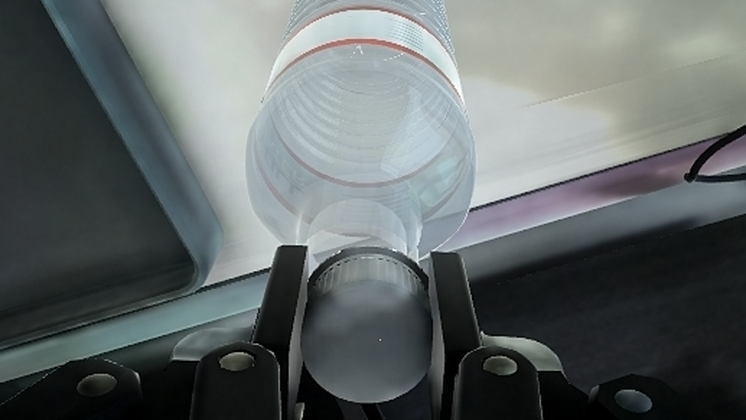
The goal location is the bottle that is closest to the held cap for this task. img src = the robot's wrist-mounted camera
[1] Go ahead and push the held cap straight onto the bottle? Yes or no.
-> No. Tilt the held cap's back end 13.0 deg further from the camera, pivoting on its leading end. Move the held cap 3.1 mm to the left and 2.2 mm nearer to the camera. Then slide it straight on.

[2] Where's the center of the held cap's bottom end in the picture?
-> [368, 306]

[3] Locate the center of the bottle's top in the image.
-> [355, 276]

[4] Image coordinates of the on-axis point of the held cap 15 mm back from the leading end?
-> [368, 341]

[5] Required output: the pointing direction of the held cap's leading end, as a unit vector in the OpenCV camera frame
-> [-0.03, -0.27, 0.96]

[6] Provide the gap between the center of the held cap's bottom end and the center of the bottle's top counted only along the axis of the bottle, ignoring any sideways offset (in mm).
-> 6.9 mm

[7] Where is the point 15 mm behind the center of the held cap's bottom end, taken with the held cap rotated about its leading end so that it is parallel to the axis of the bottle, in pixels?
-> [367, 356]

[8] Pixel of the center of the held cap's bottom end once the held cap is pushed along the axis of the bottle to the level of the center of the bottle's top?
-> [369, 286]
